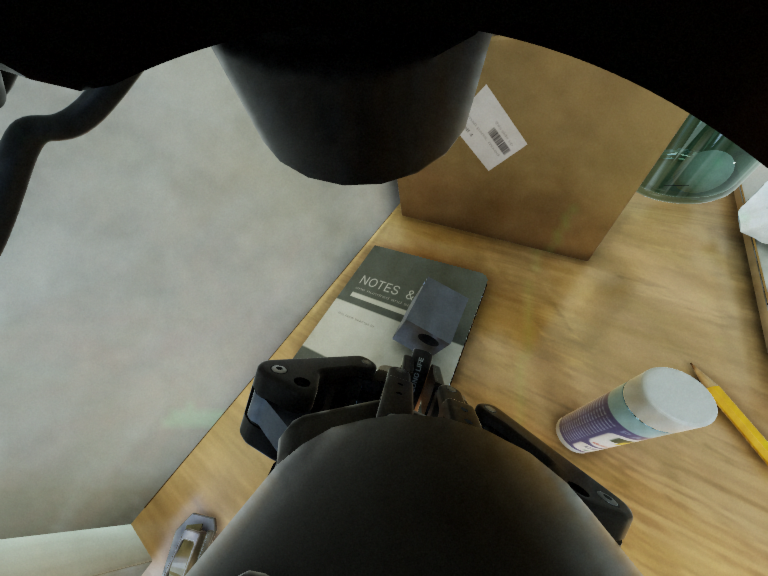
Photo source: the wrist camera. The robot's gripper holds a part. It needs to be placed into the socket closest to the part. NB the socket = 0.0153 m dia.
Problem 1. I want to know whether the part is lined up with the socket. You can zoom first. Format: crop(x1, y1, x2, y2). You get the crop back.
crop(380, 310, 480, 410)
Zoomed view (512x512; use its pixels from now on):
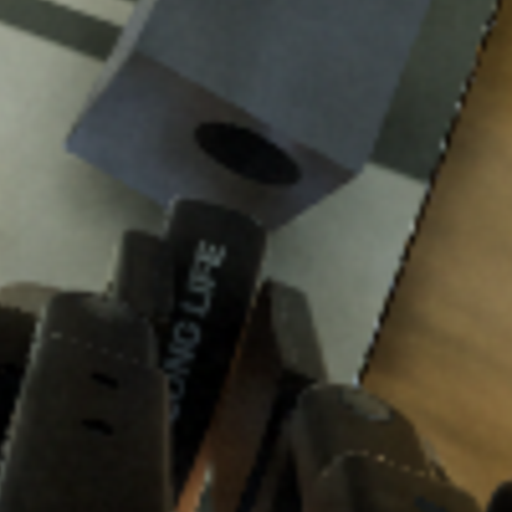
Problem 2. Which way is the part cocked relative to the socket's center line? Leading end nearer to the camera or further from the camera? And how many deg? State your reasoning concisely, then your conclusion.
If it were straight, the part would be seen about 69° from end-on
It's seen about 80° from end-on
Its tail end leans 80 - 69 = 11° further from the camera, so its leading end points nearer to the camera
Answer: nearer, 11 deg
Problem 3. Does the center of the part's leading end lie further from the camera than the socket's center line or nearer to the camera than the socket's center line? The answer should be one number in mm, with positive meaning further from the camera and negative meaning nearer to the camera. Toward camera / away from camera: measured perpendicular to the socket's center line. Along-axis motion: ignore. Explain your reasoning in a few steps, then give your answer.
Leading end at (222, 214), socket at (247, 154)
Gap along the axis ≈ 7.0 mm
Pushed straight in, it lands at (241, 171)
Its miss has a component of 17.7 px further from the camera
Scale that way ≈ 2.87 px/mm
Offset = 17.7 / 2.87 = 6.2 mm
Answer: 6.2
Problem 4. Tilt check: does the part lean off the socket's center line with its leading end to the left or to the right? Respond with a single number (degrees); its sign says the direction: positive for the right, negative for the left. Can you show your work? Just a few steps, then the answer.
Leading end at (222, 214)
20 mm back along its center line: (181, 361)
If it were straight, that would be at (162, 347)
The difference has a component of 23.0 px to the right
At about 7.88 px/mm, that's 23.0 / 7.88 = 2.9 mm
Its tail end leans asin(2.9 / 20) = 8° that way, so its leading end points to the left
Answer: -8
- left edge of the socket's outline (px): (195, 129)
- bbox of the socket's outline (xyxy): [194, 121, 300, 186]
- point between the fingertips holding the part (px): (186, 332)
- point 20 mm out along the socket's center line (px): (188, 285)
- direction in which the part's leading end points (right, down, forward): [0.32, -0.88, 0.36]
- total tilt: 13 deg
